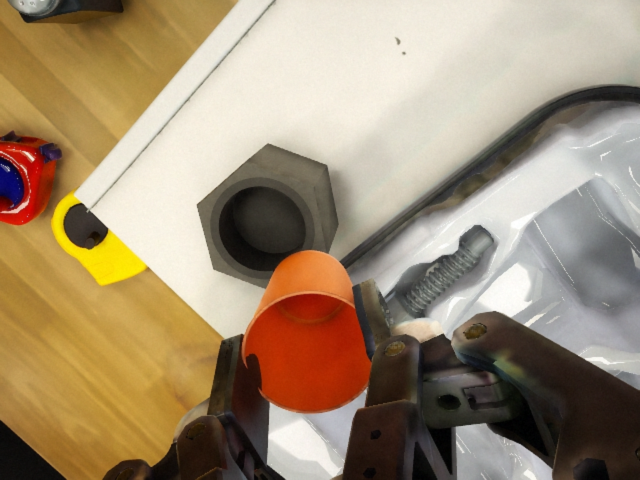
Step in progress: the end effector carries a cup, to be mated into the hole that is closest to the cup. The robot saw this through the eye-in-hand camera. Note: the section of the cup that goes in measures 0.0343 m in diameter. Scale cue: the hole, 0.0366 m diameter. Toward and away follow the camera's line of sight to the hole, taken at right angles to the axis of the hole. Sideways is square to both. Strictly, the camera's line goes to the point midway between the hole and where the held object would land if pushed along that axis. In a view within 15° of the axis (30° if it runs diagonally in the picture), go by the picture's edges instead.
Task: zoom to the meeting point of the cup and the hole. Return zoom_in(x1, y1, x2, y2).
zoom_in(180, 90, 490, 400)
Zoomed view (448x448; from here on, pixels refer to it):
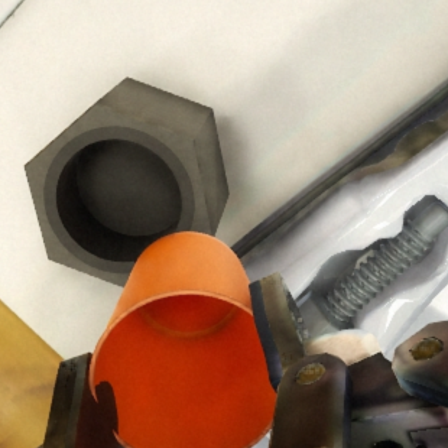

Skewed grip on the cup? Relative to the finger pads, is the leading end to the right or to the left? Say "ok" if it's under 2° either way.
ok

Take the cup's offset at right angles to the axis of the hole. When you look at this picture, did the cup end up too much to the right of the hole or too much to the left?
right

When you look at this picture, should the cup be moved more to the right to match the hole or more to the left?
left

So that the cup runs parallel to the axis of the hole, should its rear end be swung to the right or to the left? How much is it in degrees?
Left, 7°

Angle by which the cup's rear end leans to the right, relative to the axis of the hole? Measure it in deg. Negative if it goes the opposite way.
7

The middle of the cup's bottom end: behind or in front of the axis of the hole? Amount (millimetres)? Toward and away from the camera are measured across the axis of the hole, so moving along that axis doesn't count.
Behind, 1.4 mm

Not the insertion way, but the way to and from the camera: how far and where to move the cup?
1.4 mm closer to the camera

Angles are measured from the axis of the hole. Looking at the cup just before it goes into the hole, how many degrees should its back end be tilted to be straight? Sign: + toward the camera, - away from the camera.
-5°

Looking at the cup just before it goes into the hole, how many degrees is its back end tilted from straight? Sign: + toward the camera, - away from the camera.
+5°

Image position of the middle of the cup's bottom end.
(188, 284)

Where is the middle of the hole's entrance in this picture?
(118, 202)

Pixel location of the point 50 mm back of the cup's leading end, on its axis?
(187, 379)

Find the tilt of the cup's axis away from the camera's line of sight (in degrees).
23°

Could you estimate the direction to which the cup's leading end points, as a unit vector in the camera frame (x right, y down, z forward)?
[-0.01, -0.32, 0.95]

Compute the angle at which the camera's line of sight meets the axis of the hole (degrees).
23°

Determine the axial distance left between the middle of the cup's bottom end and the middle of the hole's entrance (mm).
23.7 mm

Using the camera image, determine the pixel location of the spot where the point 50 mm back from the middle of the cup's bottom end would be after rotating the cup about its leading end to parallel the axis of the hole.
(151, 381)

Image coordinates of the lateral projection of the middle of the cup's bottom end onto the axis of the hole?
(97, 230)
